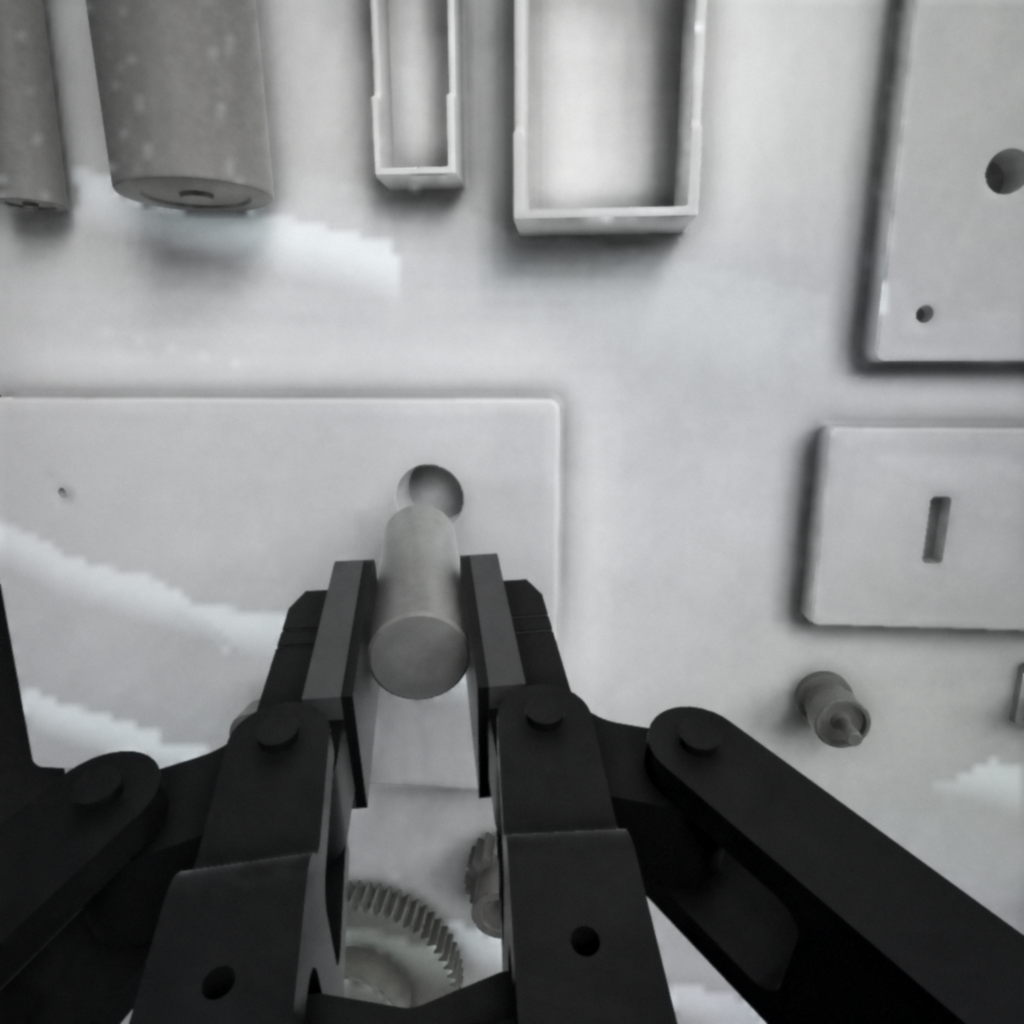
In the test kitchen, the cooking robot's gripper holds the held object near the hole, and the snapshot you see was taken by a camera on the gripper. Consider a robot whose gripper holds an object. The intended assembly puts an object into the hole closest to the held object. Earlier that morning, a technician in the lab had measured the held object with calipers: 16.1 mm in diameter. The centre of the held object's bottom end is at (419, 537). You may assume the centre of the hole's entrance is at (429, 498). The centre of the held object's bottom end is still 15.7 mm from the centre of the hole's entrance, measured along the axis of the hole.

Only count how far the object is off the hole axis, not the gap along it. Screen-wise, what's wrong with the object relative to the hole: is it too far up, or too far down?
It's too far down on the screen.

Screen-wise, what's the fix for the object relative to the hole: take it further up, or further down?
Take it further up on the screen.

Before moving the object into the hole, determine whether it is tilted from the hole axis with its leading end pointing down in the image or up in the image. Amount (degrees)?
7 deg up

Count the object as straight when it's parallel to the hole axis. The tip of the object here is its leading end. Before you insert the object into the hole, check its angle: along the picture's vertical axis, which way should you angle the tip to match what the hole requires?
Down

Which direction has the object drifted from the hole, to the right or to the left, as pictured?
It has drifted to the right.

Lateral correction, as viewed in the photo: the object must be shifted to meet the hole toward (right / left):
Left

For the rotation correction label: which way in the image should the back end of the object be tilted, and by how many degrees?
Left, 12°

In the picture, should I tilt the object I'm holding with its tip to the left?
No
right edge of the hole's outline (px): (463, 499)
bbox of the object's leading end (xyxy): [383, 504, 455, 570]
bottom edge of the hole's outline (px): (430, 531)
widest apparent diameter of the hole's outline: 69 px
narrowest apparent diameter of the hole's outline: 65 px
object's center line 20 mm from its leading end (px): (419, 576)
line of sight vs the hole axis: 17 deg
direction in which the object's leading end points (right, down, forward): [-0.13, -0.35, 0.93]
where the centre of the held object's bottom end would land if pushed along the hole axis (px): (433, 521)
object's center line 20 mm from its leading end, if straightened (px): (397, 564)
